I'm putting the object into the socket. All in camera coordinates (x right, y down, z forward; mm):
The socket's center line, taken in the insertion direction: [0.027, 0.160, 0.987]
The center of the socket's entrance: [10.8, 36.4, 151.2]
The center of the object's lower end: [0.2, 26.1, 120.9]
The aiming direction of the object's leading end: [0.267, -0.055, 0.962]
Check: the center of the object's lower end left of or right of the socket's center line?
left
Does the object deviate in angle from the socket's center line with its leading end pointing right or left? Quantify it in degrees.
14 deg right
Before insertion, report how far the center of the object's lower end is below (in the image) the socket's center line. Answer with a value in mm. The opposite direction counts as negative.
-5
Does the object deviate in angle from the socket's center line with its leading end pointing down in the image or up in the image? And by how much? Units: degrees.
12 deg up
